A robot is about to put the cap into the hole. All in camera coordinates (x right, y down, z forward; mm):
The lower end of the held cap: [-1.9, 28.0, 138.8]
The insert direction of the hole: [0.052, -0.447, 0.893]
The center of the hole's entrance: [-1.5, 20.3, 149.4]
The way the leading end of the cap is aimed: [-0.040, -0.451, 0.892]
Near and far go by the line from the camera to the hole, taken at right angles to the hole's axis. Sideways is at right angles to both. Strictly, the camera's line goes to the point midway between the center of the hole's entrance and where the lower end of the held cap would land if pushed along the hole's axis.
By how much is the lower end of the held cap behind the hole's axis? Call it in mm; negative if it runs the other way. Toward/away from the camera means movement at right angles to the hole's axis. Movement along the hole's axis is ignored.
2.2
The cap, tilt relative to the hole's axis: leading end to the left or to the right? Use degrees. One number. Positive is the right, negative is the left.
-5
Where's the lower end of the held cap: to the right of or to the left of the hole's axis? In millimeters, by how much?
0.5 mm right
